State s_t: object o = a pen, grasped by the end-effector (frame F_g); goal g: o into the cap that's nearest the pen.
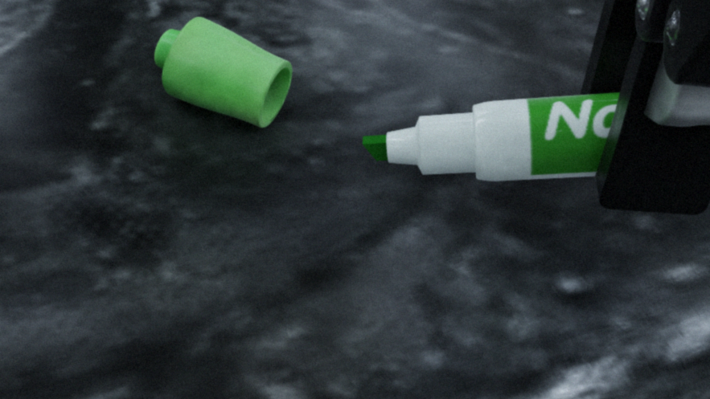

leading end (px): (363, 145)
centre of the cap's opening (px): (276, 95)
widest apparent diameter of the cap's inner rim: 59 px
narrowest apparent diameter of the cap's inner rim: 18 px
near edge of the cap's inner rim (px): (267, 91)
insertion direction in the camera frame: [-0.90, -0.40, 0.17]
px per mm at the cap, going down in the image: 4.6
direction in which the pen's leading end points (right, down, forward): [-0.99, 0.05, 0.10]
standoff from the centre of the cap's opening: 2.32 cm
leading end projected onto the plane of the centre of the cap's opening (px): (265, 103)
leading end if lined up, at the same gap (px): (372, 136)

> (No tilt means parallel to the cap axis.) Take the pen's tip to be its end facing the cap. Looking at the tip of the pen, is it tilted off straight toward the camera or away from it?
Toward

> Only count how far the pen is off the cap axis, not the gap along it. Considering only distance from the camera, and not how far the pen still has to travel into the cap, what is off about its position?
It is too close to the camera

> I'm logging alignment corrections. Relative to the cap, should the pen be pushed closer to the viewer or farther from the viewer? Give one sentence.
It should be pushed farther from the viewer.

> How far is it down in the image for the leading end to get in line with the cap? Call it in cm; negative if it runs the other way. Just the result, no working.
-0.25

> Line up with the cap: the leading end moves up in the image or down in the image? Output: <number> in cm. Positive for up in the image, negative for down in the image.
0.25
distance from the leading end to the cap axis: 0.54 cm
